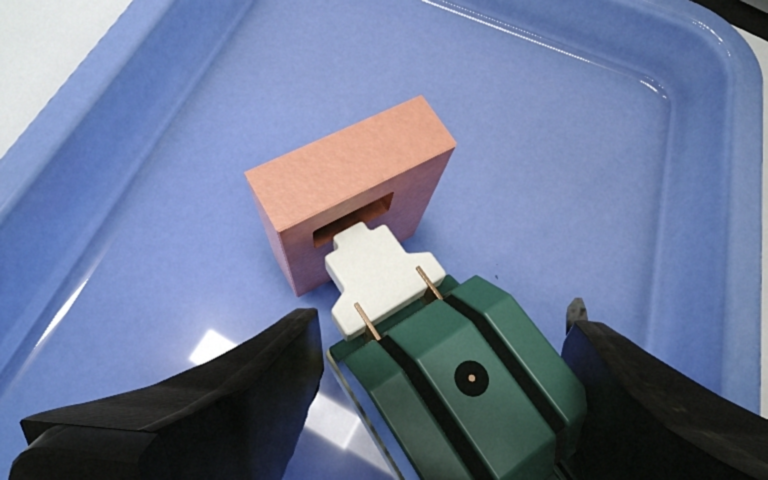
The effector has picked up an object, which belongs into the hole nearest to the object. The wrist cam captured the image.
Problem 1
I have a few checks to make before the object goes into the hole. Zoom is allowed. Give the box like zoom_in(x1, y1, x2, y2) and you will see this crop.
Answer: zoom_in(230, 100, 530, 400)
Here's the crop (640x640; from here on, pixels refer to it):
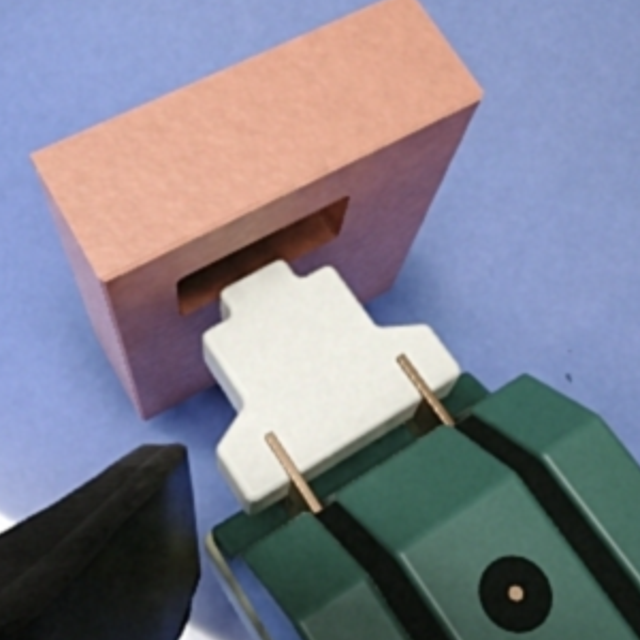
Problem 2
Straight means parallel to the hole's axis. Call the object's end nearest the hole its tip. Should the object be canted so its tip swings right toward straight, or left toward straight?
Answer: Right
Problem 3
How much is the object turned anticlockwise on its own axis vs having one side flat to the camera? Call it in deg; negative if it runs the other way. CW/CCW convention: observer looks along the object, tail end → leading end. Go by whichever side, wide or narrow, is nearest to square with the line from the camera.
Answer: -16
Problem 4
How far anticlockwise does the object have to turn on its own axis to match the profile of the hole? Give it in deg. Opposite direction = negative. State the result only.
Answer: 2
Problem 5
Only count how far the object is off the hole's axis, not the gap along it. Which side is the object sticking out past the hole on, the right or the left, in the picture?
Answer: left
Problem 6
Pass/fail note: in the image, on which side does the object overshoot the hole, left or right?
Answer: Left
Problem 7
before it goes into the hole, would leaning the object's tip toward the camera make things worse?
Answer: no
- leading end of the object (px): (250, 286)
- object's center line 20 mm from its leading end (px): (332, 406)
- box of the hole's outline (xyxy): [175, 193, 351, 317]
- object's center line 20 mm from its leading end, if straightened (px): (326, 412)
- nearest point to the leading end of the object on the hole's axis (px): (272, 272)
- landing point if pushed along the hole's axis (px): (240, 271)
